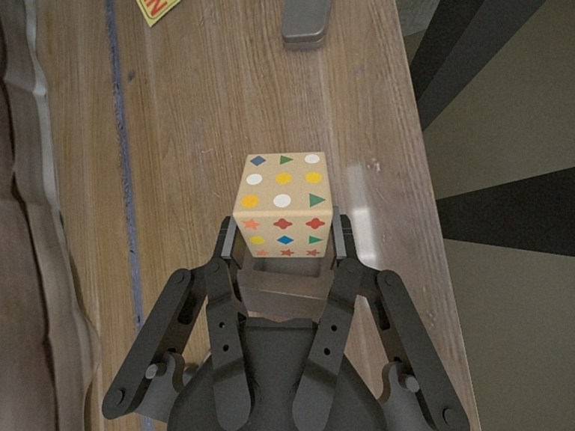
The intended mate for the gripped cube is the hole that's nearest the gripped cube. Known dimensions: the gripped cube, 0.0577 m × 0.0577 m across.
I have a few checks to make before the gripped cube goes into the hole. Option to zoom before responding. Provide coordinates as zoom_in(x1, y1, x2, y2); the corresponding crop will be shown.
zoom_in(170, 140, 400, 370)
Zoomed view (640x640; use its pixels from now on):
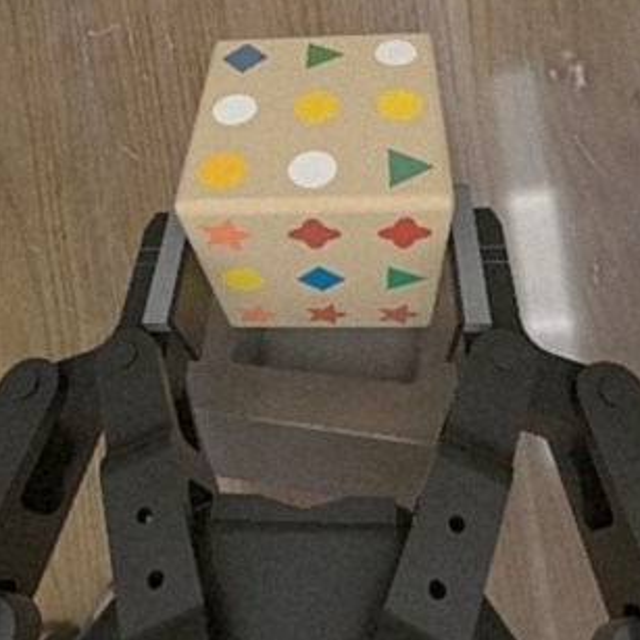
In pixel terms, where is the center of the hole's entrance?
x=338, y=306
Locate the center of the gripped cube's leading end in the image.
x=331, y=245
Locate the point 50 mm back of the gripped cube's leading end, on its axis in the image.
x=319, y=131
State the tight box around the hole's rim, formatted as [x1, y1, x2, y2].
[227, 250, 430, 385]
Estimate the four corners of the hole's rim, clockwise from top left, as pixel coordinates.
x=282, y=250, x=430, y=260, x=416, y=385, x=227, y=362
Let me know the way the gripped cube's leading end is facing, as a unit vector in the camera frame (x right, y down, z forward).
[0.07, 0.60, 0.80]
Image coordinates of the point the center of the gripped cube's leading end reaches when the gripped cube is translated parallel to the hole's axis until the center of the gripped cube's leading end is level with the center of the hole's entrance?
x=338, y=312
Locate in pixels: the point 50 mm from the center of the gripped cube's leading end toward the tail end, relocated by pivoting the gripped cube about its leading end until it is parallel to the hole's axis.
x=315, y=93
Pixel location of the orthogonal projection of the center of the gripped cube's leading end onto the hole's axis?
x=331, y=239
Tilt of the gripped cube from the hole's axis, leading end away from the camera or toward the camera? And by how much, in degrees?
Away, 20.7°
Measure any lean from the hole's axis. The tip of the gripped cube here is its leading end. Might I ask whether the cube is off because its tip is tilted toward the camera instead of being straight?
No
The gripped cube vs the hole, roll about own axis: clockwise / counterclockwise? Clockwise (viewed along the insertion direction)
Counterclockwise
